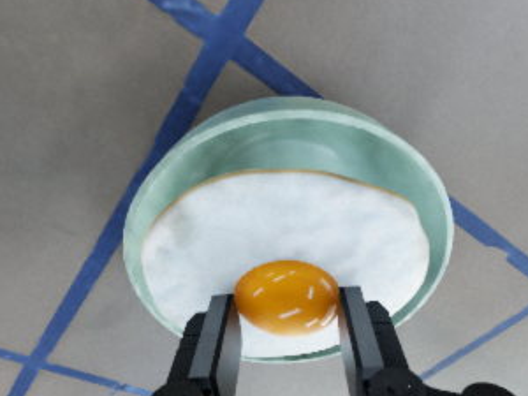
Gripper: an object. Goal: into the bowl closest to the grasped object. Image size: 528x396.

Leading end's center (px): [288, 277]
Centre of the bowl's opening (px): [292, 269]
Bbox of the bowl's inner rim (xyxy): [130, 120, 445, 360]
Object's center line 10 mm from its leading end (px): [290, 301]
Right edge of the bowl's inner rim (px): [445, 254]
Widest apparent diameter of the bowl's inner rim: 317 px
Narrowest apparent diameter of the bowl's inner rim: 239 px
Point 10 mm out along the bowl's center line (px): [294, 288]

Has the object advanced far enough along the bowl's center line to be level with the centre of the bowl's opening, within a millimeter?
No
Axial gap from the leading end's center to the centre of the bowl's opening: 11.1 mm
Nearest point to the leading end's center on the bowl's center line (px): [294, 290]
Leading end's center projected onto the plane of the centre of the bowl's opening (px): [287, 256]
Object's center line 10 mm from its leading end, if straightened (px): [290, 299]

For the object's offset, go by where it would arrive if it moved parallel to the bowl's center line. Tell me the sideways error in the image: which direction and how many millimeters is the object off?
Left, 1.5 mm

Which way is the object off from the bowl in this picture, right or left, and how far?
Left, 1.5 mm

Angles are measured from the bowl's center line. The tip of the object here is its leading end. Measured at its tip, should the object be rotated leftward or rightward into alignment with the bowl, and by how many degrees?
Leftward, 2°

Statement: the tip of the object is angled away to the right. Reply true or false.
true

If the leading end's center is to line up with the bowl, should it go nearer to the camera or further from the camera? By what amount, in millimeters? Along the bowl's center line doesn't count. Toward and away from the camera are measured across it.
6.5 mm further

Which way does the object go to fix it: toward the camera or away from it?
Away from the camera, 6.5 mm.

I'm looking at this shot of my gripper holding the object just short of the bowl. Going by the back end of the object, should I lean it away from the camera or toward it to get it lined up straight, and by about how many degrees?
Toward the camera, 7°
